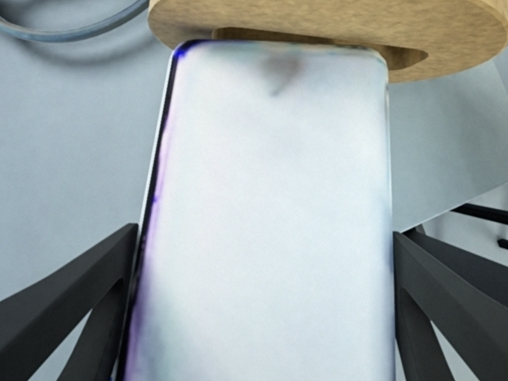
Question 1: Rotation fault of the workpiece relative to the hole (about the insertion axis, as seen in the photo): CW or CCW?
CCW

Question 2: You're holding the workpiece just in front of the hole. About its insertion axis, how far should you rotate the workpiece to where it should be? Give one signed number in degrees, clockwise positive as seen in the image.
+11°

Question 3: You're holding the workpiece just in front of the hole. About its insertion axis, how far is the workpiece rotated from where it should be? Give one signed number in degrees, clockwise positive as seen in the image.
-11°

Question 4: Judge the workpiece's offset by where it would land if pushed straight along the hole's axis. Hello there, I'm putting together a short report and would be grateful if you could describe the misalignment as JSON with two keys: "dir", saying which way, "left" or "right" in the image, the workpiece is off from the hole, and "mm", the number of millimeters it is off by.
{"dir": "left", "mm": 13.5}

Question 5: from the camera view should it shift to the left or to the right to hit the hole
to the right

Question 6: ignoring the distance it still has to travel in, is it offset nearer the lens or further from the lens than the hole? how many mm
nearer the lens, 3.5 mm

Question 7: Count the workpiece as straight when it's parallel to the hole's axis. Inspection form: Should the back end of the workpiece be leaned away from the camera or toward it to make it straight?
The back end should be leaned 12° away from the camera.

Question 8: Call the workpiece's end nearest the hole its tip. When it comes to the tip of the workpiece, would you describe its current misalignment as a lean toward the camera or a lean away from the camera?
Away
